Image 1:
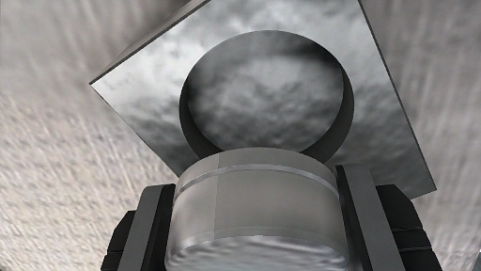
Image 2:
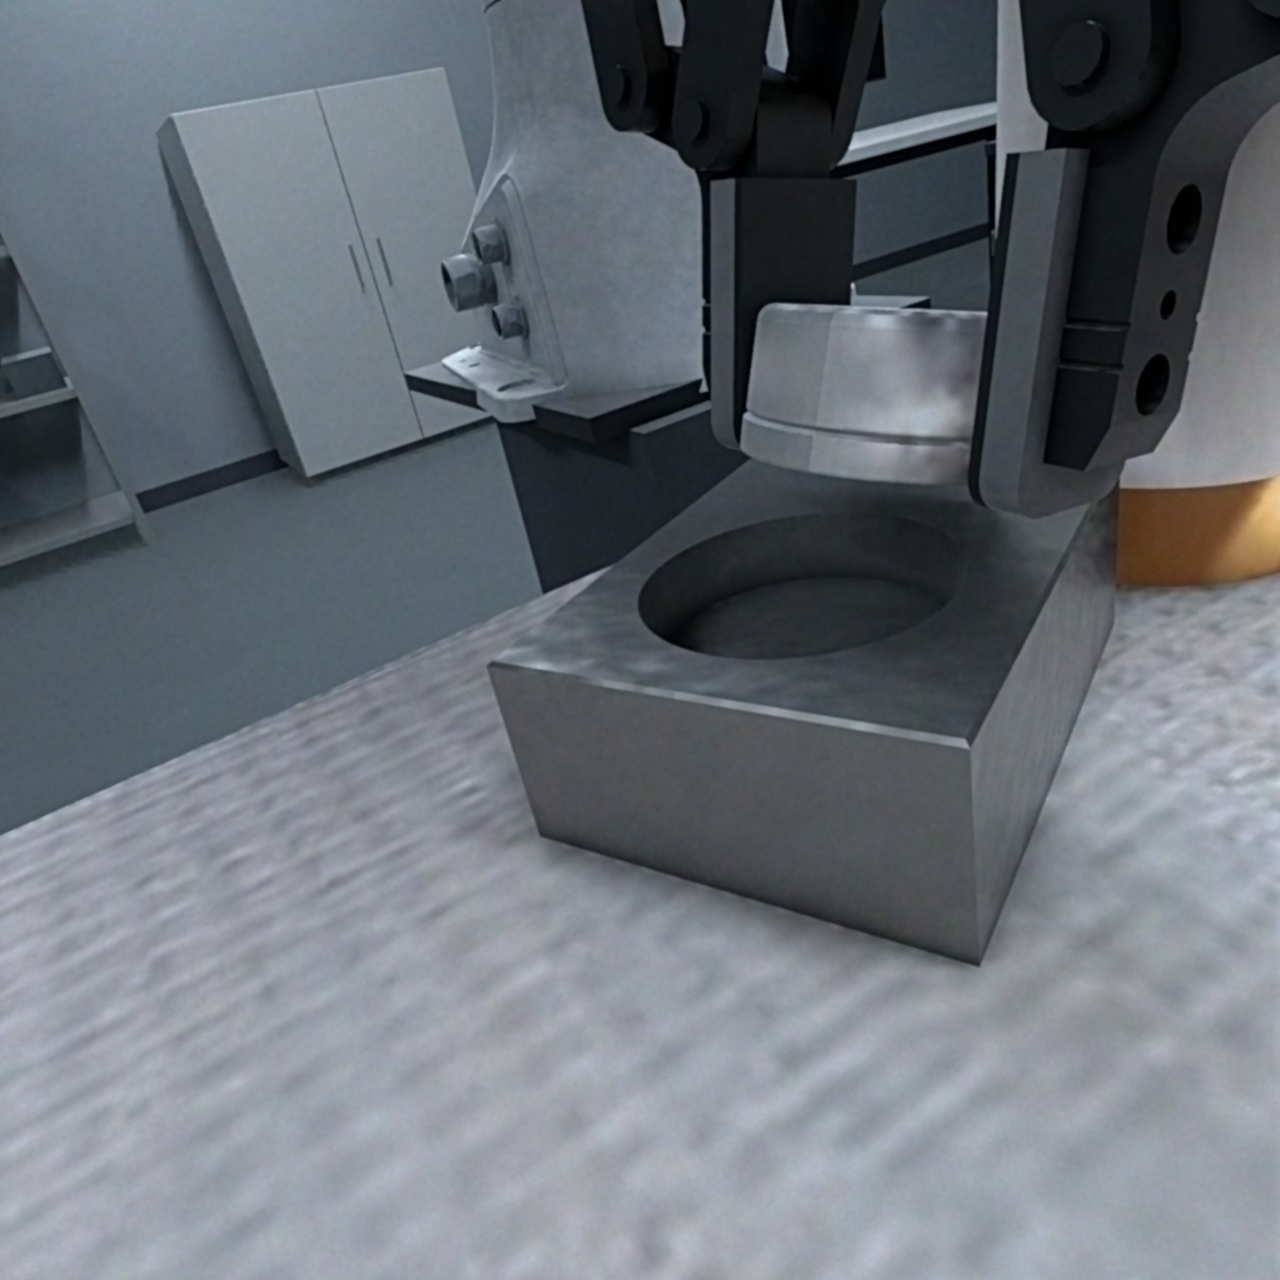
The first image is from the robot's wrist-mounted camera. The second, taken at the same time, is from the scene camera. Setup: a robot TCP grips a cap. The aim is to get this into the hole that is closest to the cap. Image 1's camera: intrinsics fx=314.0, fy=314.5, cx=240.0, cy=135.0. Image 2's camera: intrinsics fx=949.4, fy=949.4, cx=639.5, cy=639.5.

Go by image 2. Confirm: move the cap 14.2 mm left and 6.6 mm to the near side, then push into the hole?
Not yet. Swing the cap's rear end 12° left and 10° to the near side, pivoting on its leading end. Then make that move, and guide it straight in.
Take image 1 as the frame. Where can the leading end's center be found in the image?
(256, 196)
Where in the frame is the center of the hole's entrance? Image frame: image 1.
(265, 118)
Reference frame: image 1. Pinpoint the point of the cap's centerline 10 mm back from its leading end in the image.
(257, 234)
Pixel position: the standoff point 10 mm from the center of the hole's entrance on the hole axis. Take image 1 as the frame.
(266, 139)
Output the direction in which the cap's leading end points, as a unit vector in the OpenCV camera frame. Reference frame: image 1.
[0.00, -0.75, 0.66]
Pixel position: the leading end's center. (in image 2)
(889, 457)
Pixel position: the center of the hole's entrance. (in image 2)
(796, 576)
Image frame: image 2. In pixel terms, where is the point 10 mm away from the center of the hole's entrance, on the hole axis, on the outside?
(787, 510)
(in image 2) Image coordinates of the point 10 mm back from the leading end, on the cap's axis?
(899, 381)
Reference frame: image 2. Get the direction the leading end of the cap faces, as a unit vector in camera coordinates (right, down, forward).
[-0.04, 0.94, 0.34]
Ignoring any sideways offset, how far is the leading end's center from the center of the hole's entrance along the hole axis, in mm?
13.1 mm
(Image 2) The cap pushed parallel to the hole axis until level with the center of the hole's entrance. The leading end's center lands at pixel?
(896, 544)
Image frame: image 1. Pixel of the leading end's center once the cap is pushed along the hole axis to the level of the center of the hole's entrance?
(255, 164)
